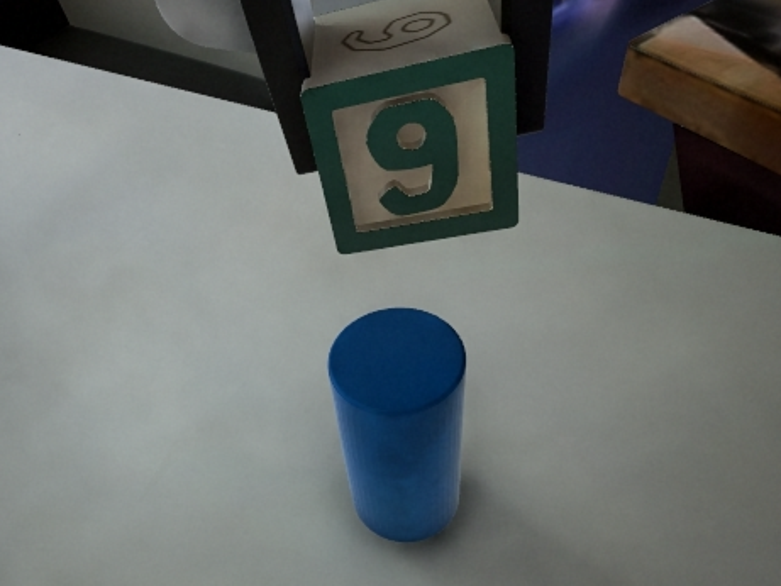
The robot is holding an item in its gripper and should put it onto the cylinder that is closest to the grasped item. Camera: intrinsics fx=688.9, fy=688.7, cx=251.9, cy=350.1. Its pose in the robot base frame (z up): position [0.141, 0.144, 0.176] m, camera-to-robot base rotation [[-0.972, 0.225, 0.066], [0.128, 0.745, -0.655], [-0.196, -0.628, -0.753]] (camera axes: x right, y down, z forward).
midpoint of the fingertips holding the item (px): [408, 118]
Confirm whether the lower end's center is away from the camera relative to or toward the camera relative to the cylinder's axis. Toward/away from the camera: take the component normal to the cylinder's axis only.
away
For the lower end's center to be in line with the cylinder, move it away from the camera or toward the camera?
toward
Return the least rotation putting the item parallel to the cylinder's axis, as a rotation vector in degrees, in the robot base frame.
[-8, -4, 0]
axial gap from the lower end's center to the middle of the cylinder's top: 32.4 mm
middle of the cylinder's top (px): [394, 355]
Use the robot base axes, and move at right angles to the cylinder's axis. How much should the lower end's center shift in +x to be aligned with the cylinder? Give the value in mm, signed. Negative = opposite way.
8.6
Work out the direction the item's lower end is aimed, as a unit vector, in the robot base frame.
[-0.06, 0.13, -0.99]
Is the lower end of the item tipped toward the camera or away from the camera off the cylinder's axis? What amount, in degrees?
toward, 6°
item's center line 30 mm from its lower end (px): [398, 28]
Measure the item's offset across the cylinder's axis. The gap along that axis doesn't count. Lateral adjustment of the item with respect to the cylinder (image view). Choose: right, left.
Left
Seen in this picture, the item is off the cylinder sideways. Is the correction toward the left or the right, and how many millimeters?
Toward the left, 5.9 mm
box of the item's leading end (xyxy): [338, 138, 519, 256]
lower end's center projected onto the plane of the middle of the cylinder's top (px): [421, 312]
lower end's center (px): [419, 194]
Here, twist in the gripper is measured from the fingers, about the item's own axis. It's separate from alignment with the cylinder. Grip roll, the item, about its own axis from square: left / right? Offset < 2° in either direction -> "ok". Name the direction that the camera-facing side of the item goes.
ok
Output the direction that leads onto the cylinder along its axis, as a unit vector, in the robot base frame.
[0.00, 0.00, -1.00]
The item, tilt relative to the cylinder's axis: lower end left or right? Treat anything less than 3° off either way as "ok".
right
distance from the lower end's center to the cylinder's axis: 13.3 mm
